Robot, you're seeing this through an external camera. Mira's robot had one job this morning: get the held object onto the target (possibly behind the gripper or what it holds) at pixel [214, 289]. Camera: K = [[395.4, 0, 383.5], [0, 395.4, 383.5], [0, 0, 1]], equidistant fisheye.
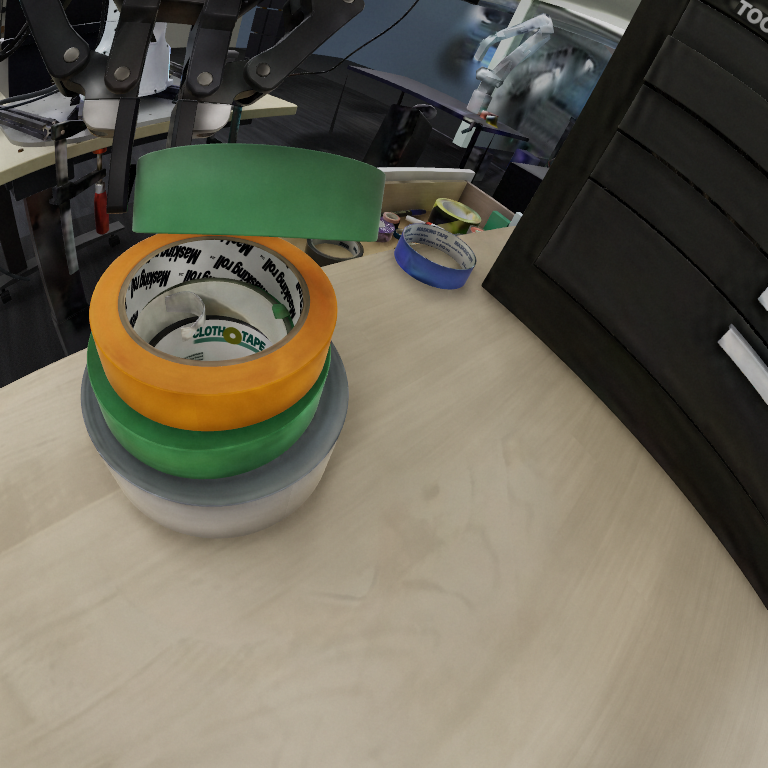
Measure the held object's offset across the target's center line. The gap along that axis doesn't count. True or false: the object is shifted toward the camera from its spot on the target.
False
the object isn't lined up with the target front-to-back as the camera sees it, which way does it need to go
forward, toward the camera
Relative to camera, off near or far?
Far
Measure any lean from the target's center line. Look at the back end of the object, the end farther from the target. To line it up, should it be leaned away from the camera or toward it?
Toward it
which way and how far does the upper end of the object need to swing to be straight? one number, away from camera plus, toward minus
-29°
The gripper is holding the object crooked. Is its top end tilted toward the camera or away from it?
away
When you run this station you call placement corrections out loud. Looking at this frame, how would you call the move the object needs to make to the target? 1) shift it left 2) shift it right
1
